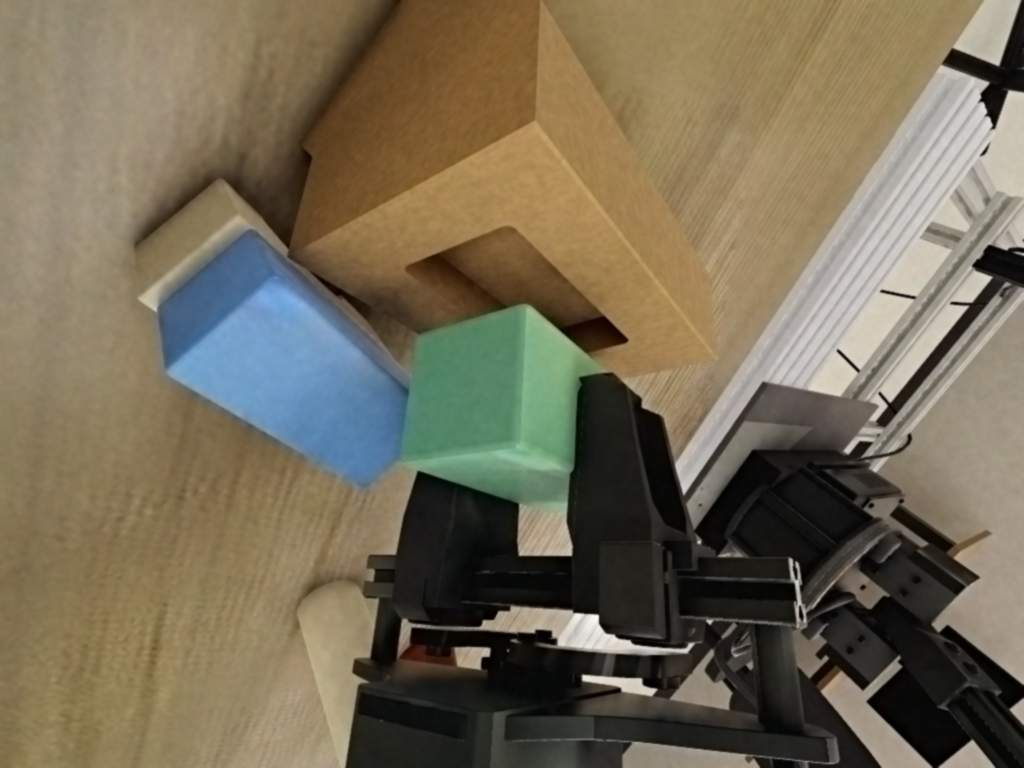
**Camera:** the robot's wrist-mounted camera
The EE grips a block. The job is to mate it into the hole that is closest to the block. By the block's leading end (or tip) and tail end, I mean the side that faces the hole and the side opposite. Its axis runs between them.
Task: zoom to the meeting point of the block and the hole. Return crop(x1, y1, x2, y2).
crop(300, 150, 720, 570)
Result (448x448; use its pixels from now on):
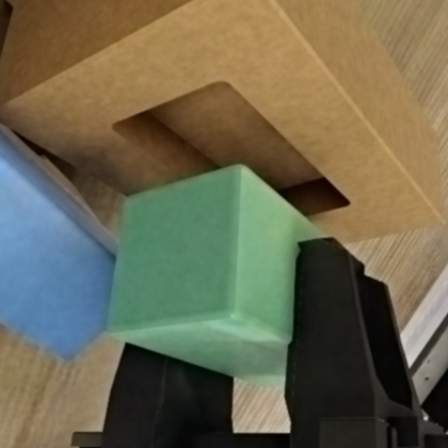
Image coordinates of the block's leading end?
[256, 233]
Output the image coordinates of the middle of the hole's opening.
[243, 169]
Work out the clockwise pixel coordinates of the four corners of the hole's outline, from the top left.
[108, 126], [222, 76], [353, 204], [256, 228]
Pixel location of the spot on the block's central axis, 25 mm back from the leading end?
[252, 339]
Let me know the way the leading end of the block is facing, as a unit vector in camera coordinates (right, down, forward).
[0.05, -0.92, 0.39]
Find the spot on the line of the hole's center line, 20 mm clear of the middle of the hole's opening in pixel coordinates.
[239, 246]
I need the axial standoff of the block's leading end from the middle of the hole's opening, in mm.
15.4 mm
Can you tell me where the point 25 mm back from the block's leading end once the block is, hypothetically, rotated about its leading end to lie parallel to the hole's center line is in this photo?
[252, 339]
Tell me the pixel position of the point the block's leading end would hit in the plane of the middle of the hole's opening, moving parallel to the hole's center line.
[257, 175]
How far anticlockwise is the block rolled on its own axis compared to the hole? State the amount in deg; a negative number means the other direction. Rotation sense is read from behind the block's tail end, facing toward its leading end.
-1
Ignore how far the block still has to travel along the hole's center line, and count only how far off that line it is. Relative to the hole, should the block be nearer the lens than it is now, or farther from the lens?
Nearer
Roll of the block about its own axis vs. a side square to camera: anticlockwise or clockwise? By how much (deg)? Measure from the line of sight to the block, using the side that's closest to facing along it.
anticlockwise, 32 deg
